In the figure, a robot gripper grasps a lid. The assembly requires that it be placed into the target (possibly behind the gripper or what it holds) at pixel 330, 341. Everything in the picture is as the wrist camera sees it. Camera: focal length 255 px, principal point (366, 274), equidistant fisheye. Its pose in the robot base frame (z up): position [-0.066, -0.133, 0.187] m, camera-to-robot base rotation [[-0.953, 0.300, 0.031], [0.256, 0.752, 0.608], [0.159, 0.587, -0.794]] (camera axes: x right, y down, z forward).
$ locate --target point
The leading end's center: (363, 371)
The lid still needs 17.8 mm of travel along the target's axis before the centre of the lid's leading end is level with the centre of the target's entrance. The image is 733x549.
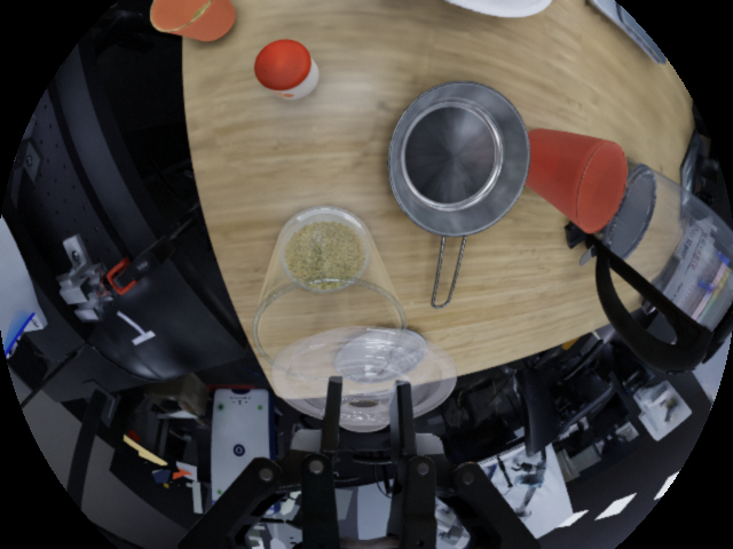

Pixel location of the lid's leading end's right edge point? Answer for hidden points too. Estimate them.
(434, 368)
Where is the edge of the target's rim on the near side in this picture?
(320, 283)
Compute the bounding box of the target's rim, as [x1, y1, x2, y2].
[257, 284, 402, 378]
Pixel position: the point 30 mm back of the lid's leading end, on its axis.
(363, 424)
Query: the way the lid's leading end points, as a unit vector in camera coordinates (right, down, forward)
[0.00, -0.59, 0.80]
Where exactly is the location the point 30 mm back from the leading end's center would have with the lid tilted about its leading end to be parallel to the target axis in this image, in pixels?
(373, 423)
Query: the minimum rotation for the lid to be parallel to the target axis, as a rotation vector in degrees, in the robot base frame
[-2, -9, 0]
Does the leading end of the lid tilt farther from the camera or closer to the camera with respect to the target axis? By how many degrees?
0°
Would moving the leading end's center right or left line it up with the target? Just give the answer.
Left
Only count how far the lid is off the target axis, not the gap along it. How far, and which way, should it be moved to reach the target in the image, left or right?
15.5 mm left
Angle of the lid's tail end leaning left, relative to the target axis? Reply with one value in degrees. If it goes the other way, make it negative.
9
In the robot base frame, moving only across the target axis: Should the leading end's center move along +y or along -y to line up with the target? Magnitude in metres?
-y, 0.0105 m
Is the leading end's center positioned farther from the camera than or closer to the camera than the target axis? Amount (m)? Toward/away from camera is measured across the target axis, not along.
Farther, 0.0070 m
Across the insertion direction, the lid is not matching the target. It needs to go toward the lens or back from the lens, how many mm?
Toward the lens, 7.0 mm.
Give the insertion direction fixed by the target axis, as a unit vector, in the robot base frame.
[0.00, 0.00, -1.00]
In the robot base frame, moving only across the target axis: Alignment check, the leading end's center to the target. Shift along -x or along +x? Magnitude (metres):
+x, 0.0133 m
